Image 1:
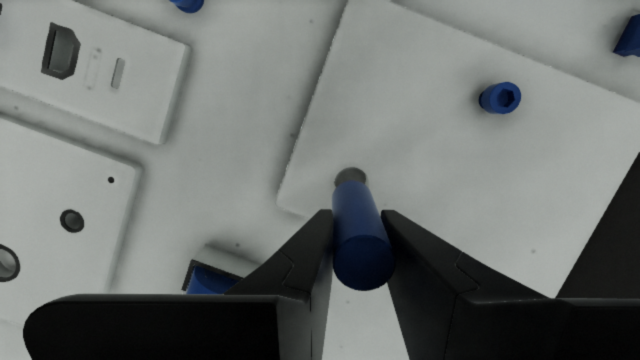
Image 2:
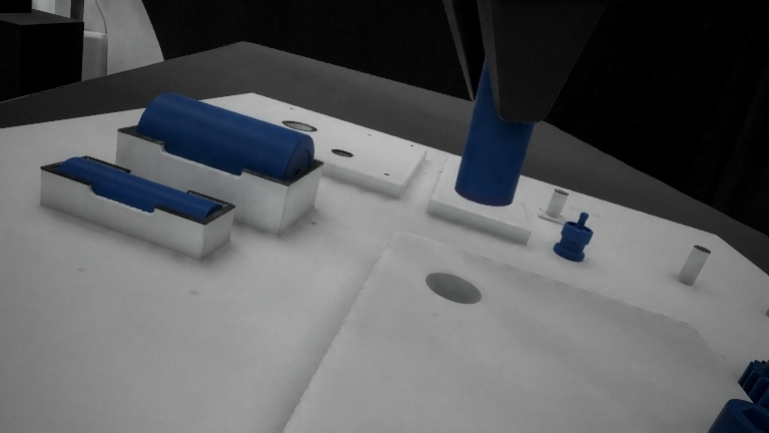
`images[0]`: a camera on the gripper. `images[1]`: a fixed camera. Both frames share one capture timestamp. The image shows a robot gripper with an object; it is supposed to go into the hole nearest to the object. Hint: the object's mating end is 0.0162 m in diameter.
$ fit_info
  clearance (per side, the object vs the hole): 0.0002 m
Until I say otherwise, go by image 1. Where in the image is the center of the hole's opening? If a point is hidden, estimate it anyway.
(351, 184)
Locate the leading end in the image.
(351, 199)
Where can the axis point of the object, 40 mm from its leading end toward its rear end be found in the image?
(360, 245)
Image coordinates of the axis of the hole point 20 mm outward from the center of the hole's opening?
(354, 194)
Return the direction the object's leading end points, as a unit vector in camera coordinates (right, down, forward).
[0.03, -0.27, 0.96]
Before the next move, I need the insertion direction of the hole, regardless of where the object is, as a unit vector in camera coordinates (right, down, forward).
[0.03, -0.19, 0.98]
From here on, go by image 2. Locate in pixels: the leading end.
(482, 196)
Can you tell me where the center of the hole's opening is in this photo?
(453, 287)
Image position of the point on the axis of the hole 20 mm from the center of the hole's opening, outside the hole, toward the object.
(475, 225)
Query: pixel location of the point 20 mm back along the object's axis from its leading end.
(501, 124)
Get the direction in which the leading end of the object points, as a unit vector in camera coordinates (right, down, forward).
[-0.18, 0.92, 0.36]
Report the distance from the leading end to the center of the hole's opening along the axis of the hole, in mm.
28.2 mm
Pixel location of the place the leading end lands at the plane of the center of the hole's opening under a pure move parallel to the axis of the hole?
(451, 284)
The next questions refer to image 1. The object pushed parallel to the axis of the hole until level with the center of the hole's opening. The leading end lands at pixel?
(347, 185)
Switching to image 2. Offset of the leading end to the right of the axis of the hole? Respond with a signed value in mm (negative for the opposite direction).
-0.9
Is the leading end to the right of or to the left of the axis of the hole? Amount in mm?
left, 0.9 mm
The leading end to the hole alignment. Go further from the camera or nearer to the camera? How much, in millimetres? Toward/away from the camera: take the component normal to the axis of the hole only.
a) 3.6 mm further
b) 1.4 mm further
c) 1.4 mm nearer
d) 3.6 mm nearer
c
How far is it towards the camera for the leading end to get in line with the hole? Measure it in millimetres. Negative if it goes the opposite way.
1.4
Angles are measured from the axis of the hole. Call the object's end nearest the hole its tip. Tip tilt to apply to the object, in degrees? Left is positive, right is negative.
+4.5°
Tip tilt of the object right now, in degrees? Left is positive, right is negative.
-4.5°
